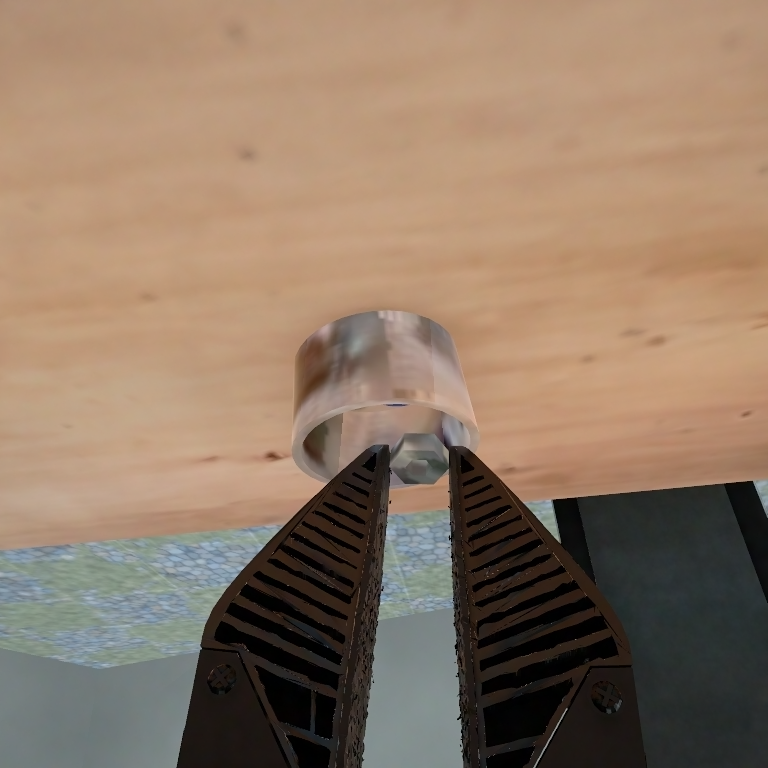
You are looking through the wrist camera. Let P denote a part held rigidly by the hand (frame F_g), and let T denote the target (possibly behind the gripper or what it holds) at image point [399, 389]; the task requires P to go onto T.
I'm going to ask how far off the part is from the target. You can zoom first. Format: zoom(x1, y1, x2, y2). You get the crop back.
zoom(320, 330, 500, 510)
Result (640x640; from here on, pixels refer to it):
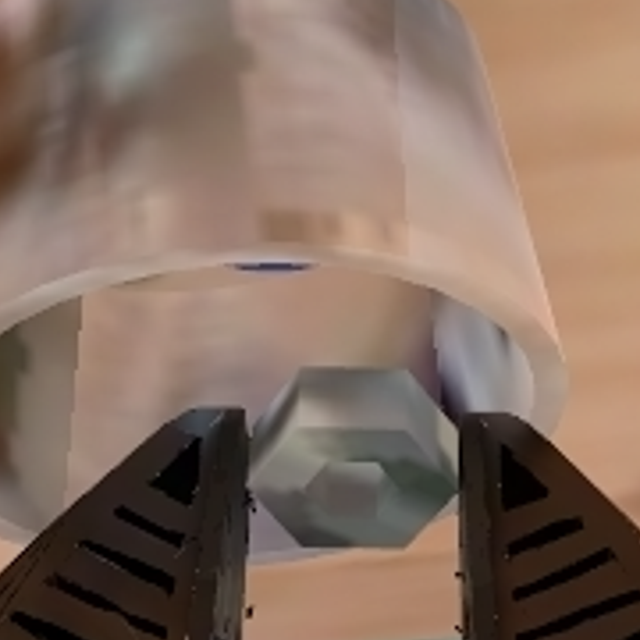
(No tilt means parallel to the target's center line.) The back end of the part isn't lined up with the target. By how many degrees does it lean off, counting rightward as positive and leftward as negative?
-5.5°
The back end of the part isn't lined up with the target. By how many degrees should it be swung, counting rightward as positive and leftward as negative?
+5.5°
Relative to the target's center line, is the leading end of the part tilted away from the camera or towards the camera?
away
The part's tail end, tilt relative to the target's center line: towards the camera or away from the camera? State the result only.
towards
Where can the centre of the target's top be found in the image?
[284, 210]
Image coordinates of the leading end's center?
[354, 429]
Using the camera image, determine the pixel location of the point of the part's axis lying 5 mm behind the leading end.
[352, 490]
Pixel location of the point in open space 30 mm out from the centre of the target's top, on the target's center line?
[315, 625]
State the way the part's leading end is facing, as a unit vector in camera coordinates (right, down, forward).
[0.07, -0.67, 0.74]
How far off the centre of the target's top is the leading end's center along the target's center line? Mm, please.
17.2 mm
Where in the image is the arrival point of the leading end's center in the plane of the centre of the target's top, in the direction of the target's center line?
[333, 203]
